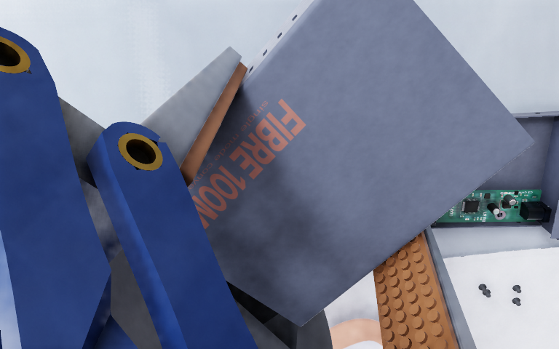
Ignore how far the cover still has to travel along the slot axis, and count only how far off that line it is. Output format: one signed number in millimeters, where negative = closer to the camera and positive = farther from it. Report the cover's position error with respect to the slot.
-15
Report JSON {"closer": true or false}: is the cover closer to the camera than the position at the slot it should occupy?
{"closer": true}
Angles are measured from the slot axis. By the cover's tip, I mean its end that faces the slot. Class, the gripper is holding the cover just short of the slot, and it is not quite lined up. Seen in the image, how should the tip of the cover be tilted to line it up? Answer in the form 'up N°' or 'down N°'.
up 5°
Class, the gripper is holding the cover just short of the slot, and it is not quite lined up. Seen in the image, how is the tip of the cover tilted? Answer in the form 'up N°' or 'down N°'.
down 5°
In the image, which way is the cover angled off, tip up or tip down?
Tip down
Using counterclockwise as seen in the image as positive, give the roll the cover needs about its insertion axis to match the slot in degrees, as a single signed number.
-8
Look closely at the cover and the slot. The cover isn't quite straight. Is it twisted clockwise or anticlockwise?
anticlockwise
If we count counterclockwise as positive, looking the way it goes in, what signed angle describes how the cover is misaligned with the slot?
8°
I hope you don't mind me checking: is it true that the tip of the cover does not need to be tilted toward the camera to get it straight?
No
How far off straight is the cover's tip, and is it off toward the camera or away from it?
2°, away from the camera
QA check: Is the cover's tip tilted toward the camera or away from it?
The tip is tilted 2° away from the camera.
